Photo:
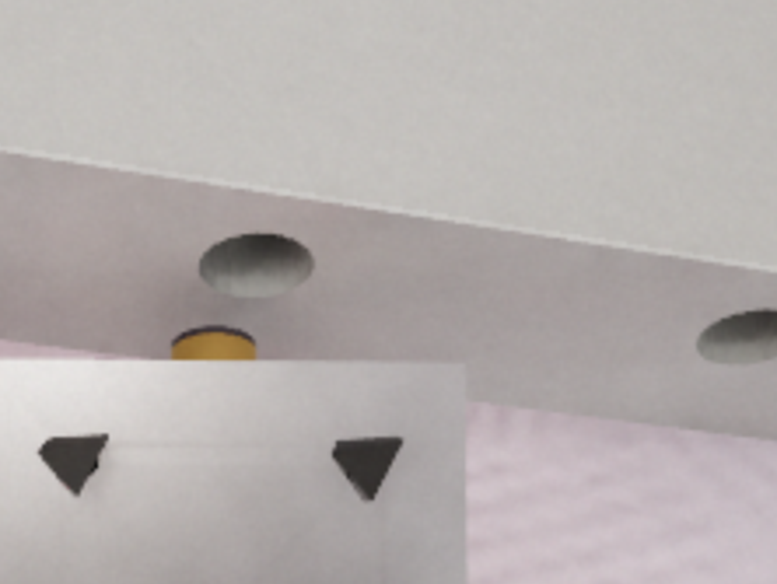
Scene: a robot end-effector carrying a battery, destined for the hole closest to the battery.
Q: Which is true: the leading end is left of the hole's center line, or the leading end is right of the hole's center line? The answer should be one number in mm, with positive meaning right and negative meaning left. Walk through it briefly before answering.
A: Leading end at [213, 344], hole at [256, 266]
Gap along the axis ≈ 4.8 mm
Pushed straight in, it lands at [212, 310]
Its miss has a component of 45.0 px left
Scale that way ≈ 8.35 px/mm
Offset = 45.0 / 8.35 = 5.4 mm
Answer: -5.4
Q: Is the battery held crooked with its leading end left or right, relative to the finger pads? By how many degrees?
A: Hard to tell from this view: somewhere between 25° left and 28° right. A closer look or another angle would help.
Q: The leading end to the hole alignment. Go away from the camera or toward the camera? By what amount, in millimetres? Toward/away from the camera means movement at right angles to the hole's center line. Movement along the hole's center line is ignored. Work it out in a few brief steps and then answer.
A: Leading end at [213, 344], hole at [256, 266]
Gap along the axis ≈ 4.8 mm
Pushed straight in, it lands at [212, 310]
Its miss has a component of 43.1 px away from the camera
Scale that way ≈ 4.51 px/mm
Offset = 43.1 / 4.51 = 9.6 mm
Answer: Toward, 9.6 mm
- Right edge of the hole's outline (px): [314, 264]
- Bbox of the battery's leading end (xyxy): [170, 323, 256, 364]
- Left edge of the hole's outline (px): [197, 268]
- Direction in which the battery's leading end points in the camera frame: [0.00, -0.85, 0.53]
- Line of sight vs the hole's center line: 57°
